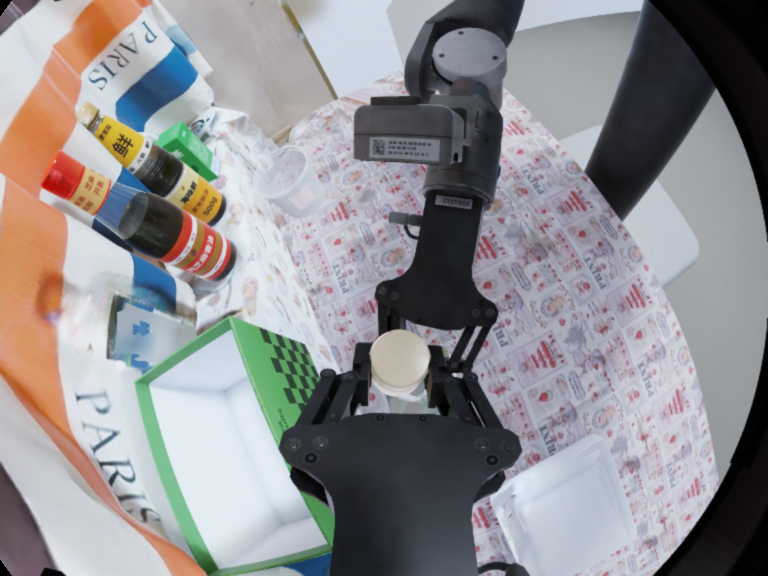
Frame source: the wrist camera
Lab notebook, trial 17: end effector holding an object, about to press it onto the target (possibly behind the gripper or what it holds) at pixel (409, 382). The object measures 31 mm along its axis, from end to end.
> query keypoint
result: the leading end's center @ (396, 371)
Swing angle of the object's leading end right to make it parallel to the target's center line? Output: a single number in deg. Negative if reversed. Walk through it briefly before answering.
Leading end at (396, 371)
30 mm back along its center line: (400, 358)
If it were straight, that would be at (383, 369)
The difference has a component of 15.9 px right
At about 1.99 px/mm, that's 15.9 / 1.99 = 8.0 mm
Its back end leans asin(8.0 / 30) = 15° that way, so its leading end points left
Answer: 15

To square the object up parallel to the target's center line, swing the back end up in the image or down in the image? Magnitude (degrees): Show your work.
Leading end at (396, 371)
30 mm back along its center line: (400, 358)
If it were straight, that would be at (383, 369)
The difference has a component of 11.5 px up in the image
At about 2.03 px/mm, that's 11.5 / 2.03 = 5.7 mm
Its back end leans asin(5.7 / 30) = 11° that way, so its leading end points down in the image
Answer: Down, 11 deg

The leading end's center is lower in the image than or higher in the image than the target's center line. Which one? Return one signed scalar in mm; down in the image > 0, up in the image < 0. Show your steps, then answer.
Leading end at (396, 371), target at (409, 382)
Gap along the axis ≈ 13.6 mm
Pushed straight on, it lands at (401, 371)
Its miss has a component of 10.9 px up in the image
Scale that way ≈ 1.61 px/mm
Offset = 10.9 / 1.61 = 6.8 mm
Answer: -6.8
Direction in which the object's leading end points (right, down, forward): [-0.02, 0.45, 0.89]
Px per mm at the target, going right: 1.6
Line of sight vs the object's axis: 13 deg
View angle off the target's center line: 10 deg
